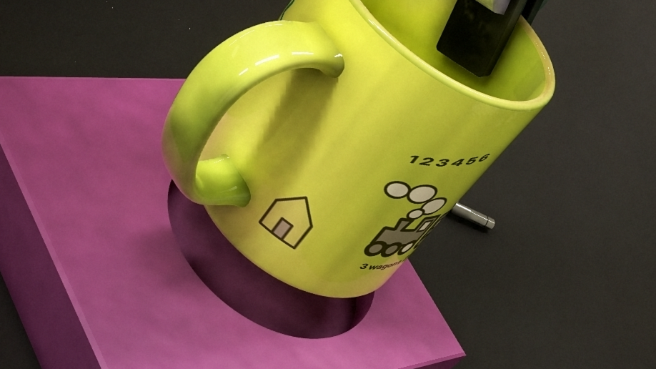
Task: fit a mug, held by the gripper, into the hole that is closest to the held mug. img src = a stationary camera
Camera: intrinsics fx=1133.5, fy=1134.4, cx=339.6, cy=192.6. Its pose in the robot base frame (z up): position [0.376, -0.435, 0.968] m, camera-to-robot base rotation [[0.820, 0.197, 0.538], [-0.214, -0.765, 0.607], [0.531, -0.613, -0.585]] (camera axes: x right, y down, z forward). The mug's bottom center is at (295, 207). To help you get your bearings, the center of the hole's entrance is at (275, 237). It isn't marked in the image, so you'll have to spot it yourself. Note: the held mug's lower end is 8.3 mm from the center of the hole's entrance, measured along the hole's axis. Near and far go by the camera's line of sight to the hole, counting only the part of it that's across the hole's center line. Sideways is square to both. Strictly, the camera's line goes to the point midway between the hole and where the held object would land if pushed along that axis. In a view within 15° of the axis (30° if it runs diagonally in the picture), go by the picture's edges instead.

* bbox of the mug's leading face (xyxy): [191, 124, 392, 300]
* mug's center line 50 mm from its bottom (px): (369, 111)
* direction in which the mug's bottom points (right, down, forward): [-0.52, 0.66, 0.54]
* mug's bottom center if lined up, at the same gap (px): (287, 223)
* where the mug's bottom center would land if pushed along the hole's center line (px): (284, 221)
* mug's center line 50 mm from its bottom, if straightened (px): (371, 117)
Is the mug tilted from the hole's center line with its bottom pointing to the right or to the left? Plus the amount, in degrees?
right, 2°
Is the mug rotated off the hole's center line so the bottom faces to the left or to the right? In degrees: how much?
right, 2°
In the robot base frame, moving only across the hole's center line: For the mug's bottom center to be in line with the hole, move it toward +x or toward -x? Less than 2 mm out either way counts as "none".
-x
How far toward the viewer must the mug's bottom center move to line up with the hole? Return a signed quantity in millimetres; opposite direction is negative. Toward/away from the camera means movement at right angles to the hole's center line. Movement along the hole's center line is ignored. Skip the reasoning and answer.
10
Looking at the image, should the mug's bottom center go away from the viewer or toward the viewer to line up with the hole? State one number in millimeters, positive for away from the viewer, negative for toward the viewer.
-10
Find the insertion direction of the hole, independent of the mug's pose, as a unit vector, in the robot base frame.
[0.00, 0.00, -1.00]
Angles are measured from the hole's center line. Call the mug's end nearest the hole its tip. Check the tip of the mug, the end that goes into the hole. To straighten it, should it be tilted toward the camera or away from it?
Away from it
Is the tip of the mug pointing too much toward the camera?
Yes
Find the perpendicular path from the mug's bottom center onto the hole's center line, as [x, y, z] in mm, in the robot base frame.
[-5.4, -8.5, 0.0]
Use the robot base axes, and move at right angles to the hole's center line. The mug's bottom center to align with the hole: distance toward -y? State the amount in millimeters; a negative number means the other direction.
8
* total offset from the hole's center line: 10 mm
